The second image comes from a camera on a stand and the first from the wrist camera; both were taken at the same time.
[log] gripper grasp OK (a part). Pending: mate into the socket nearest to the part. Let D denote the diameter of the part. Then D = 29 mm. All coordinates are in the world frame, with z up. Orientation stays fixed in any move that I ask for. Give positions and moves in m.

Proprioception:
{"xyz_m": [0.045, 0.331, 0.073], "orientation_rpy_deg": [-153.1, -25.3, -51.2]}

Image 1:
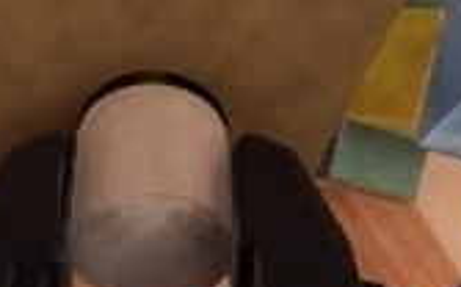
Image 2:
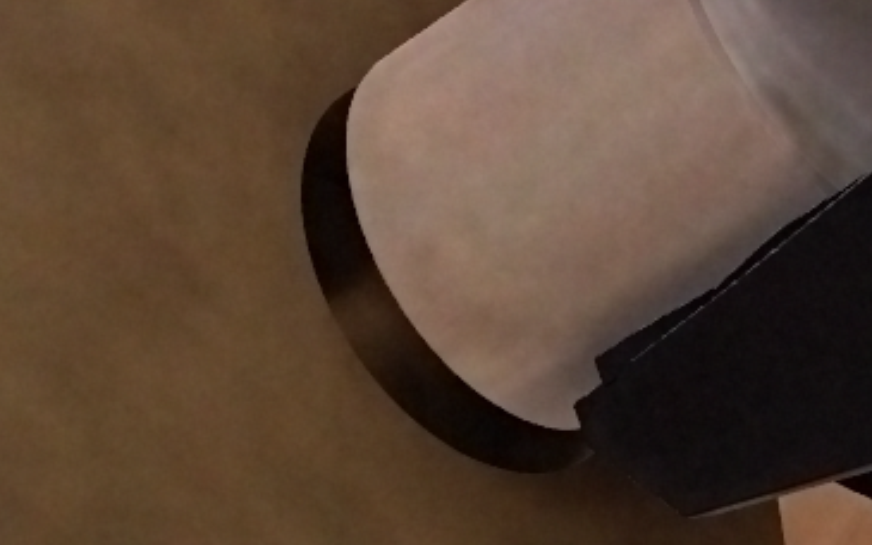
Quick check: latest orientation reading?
[-153.1, -25.3, -51.2]
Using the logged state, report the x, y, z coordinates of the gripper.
[0.045, 0.331, 0.073]
